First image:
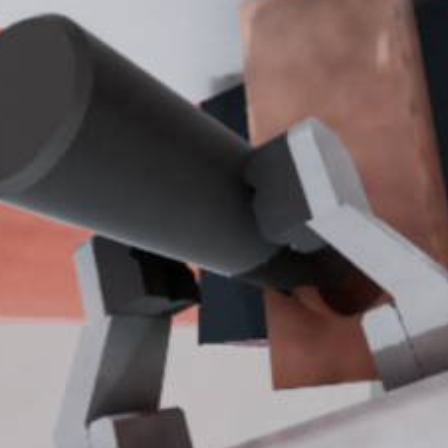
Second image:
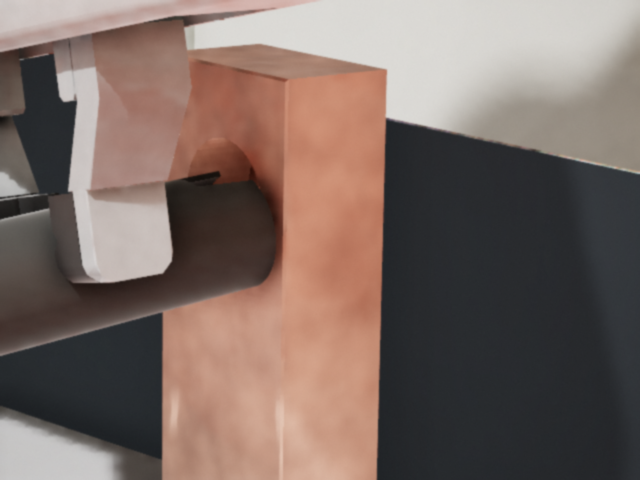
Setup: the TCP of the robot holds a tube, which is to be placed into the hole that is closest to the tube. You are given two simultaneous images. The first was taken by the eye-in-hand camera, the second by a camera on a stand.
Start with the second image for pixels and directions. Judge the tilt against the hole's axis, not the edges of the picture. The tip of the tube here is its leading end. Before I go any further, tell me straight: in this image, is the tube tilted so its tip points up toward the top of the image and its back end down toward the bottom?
Yes
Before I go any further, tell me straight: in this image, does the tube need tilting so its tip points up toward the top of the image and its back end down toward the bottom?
No
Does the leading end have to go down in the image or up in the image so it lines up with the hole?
up
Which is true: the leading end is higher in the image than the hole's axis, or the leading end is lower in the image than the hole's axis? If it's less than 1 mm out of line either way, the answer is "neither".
lower
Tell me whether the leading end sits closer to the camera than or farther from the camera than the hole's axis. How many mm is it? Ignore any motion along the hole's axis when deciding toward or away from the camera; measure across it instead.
closer, 6 mm
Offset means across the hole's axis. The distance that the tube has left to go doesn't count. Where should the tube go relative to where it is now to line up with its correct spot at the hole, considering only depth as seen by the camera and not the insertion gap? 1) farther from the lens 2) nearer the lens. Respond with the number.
1
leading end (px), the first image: [308, 247]
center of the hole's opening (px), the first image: [338, 259]
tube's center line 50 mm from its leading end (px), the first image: [191, 189]
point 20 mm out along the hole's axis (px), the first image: [305, 247]
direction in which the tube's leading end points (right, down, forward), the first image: [0.46, 0.26, 0.85]
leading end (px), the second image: [238, 228]
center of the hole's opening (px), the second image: [223, 202]
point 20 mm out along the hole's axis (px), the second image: [145, 213]
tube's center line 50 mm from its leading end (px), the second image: [38, 278]
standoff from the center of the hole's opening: 1 mm
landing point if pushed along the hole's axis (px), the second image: [243, 227]
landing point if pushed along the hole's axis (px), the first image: [310, 248]
